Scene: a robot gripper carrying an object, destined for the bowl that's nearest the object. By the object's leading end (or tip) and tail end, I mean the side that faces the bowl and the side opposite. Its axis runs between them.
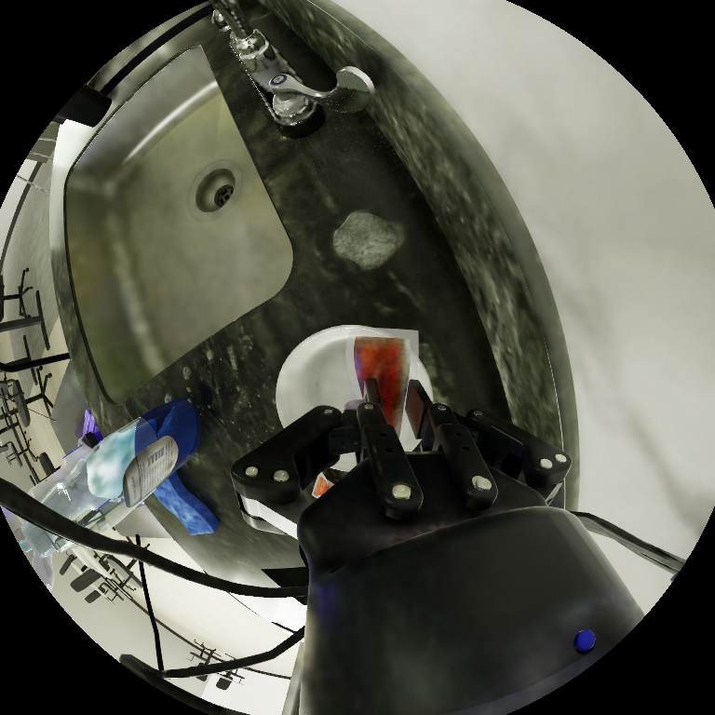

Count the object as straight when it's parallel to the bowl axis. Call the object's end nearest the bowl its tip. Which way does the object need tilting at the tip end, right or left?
Right

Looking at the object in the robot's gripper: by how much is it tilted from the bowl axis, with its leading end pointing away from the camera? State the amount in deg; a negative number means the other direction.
6.2

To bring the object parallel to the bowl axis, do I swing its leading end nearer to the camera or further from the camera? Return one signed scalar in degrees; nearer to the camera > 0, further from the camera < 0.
6.2

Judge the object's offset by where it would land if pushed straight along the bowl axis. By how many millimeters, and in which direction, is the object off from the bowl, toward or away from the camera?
14.5 mm toward the camera

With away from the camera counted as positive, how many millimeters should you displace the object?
14.5 mm
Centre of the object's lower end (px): (376, 399)
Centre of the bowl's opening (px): (352, 406)
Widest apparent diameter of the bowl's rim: 152 px
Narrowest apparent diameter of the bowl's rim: 140 px
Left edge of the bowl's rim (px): (278, 392)
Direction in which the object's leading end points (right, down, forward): [-0.03, -0.12, 0.99]
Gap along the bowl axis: 14.5 mm
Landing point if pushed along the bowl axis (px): (376, 392)
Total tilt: 8.6 degrees
